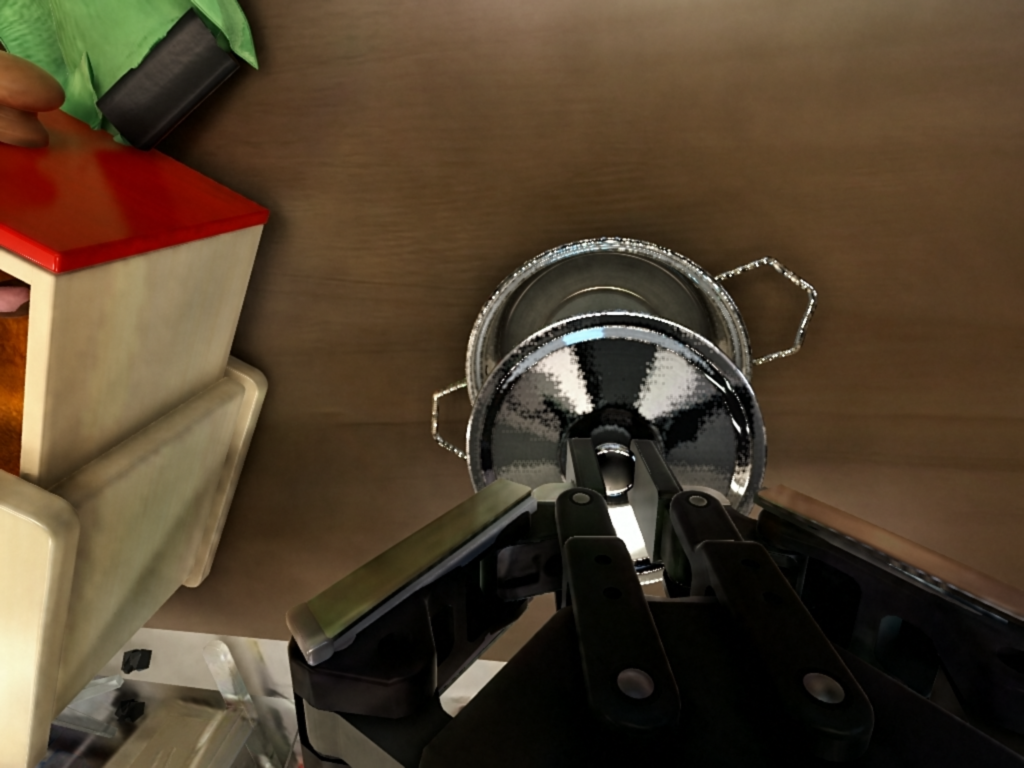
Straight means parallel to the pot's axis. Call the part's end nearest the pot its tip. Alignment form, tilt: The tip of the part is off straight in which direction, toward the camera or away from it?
The tip is off straight by 9° away from the camera.

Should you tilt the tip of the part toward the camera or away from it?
toward

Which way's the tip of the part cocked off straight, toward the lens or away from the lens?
Away

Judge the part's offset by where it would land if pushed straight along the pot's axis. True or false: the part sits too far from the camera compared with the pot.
True

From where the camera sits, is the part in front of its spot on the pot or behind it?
behind

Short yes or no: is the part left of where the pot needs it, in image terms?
No

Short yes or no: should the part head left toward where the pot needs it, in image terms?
Yes

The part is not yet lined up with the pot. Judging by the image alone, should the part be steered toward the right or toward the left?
Toward the left
